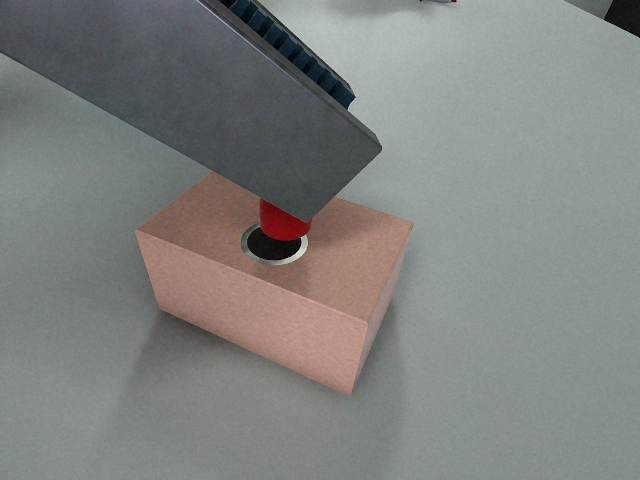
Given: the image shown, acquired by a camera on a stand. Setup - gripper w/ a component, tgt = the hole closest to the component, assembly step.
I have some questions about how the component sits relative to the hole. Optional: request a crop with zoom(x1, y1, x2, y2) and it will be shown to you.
zoom(220, 160, 360, 300)
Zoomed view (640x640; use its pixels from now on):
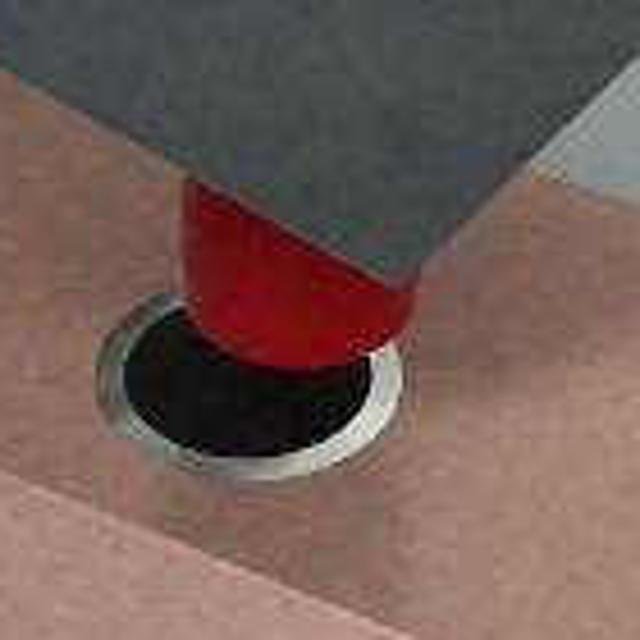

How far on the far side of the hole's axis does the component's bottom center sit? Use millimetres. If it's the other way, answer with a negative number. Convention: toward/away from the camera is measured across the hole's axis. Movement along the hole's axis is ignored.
-1.6

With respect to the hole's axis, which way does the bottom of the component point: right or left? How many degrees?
Right, 1 deg

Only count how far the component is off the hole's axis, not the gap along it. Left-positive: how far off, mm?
-3.2 mm

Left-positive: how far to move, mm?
3.2 mm
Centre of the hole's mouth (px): [249, 371]
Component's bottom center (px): [302, 289]
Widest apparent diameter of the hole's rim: 249 px
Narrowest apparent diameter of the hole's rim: 166 px
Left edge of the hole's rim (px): [123, 371]
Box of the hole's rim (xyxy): [123, 292, 372, 458]
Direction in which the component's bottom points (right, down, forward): [-0.05, 0.73, 0.68]
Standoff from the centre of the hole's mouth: 8.0 mm
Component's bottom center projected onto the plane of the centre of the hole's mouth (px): [300, 388]
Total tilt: 1 deg
